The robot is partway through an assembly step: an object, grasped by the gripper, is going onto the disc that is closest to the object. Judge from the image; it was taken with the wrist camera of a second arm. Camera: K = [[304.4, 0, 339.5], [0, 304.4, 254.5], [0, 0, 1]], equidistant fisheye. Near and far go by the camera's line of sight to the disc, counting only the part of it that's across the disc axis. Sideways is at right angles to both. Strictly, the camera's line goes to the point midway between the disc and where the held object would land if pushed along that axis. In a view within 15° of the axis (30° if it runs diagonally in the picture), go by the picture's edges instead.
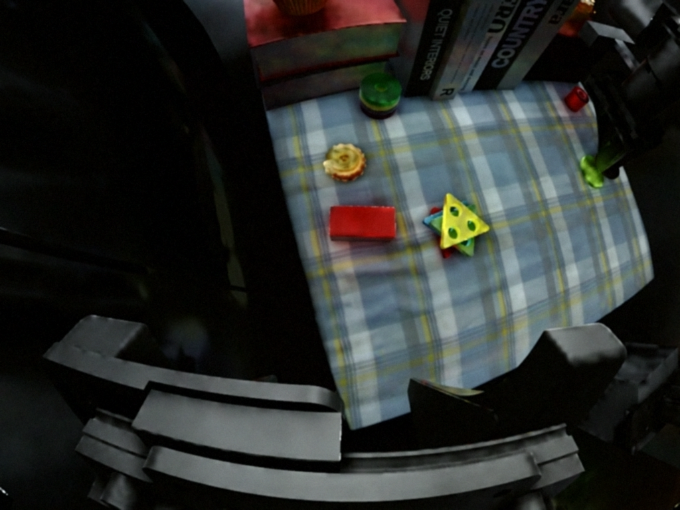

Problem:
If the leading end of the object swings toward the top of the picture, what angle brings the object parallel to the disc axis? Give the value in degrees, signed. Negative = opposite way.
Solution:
13
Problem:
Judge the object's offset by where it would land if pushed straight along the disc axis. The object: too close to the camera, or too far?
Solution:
Too far
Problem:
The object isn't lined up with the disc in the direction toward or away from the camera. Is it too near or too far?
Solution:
Too far
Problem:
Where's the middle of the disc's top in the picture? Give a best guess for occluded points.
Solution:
x=593, y=170
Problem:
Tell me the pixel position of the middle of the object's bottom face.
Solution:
x=606, y=166
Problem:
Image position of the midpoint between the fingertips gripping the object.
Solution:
x=606, y=166
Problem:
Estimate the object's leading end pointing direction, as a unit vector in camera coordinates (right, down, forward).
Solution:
[0.09, 0.35, 0.93]
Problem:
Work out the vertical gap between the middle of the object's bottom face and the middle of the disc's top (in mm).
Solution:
6.8 mm
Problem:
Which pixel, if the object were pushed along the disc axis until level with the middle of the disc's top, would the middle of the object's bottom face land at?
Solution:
x=603, y=168
